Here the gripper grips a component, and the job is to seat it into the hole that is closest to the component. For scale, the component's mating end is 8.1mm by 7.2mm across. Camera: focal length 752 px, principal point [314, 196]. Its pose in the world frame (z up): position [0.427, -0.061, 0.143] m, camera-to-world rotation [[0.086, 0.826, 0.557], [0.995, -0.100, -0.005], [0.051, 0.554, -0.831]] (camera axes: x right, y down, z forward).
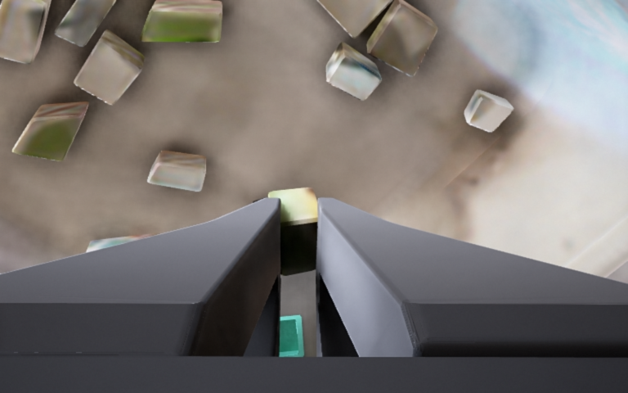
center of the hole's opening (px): [274, 338]
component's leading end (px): [294, 257]
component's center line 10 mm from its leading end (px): [294, 215]
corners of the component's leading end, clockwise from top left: [271, 242], [307, 237], [318, 272], [280, 278]
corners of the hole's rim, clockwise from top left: [251, 323], [296, 318], [298, 354], [251, 360]
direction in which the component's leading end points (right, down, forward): [-0.02, 0.71, 0.70]
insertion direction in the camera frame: [0.09, 0.83, 0.56]
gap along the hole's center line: 12.5 mm
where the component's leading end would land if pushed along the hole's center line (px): [301, 312]
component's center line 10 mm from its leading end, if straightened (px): [288, 208]
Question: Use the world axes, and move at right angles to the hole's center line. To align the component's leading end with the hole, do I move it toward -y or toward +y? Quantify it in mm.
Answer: 4.8 mm -y
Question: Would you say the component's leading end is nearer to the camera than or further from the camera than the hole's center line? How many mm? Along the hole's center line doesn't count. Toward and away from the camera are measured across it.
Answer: 5.5 mm further
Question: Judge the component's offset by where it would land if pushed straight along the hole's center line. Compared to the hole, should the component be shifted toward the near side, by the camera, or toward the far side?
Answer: Toward the near side, 5.5 mm.
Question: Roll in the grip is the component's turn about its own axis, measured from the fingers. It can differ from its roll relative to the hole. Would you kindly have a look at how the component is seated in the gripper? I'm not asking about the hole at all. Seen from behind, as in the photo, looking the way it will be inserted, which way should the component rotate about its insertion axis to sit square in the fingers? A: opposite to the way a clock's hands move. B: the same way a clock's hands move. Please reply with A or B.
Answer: B
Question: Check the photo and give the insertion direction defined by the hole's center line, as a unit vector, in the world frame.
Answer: [1.00, 0.00, 0.00]
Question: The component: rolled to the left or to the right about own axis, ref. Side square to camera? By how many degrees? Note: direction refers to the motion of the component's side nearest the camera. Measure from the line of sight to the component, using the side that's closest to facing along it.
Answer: 12° right
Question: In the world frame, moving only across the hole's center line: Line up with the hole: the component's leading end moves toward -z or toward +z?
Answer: +z
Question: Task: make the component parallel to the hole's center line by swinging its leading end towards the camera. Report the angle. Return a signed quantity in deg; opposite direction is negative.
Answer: +11
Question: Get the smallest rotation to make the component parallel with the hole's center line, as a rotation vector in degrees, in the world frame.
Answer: [0, -11, 5]
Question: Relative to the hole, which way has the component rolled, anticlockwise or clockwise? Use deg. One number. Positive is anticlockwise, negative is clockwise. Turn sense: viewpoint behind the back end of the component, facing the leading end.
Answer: +9
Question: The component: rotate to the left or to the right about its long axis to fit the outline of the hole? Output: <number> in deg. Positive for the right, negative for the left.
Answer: -9
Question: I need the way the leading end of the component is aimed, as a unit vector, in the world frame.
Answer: [0.98, -0.09, -0.19]
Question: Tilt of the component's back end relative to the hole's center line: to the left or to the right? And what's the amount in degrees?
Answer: 5° right
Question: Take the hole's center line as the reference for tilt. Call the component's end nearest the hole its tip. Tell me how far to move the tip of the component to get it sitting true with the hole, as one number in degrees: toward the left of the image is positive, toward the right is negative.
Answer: -5°
